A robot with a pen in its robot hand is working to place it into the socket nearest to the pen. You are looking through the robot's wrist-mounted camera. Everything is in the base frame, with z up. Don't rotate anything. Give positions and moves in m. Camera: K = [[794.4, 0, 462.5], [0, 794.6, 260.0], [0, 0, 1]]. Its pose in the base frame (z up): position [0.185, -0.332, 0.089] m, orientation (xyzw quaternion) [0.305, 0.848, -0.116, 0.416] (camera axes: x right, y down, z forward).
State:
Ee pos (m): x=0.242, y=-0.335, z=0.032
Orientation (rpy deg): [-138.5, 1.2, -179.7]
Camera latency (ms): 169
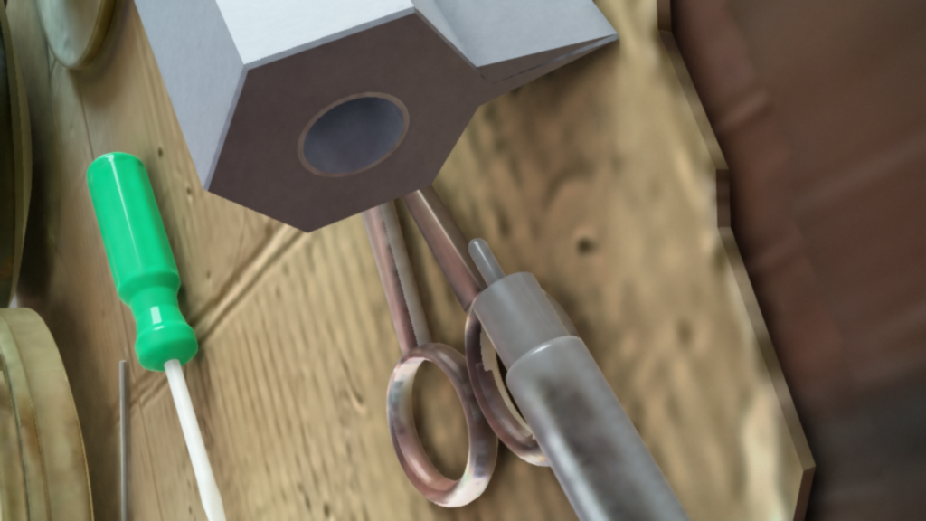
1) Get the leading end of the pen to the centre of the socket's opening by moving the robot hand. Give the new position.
x=0.244, y=-0.354, z=0.039
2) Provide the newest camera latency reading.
169 ms
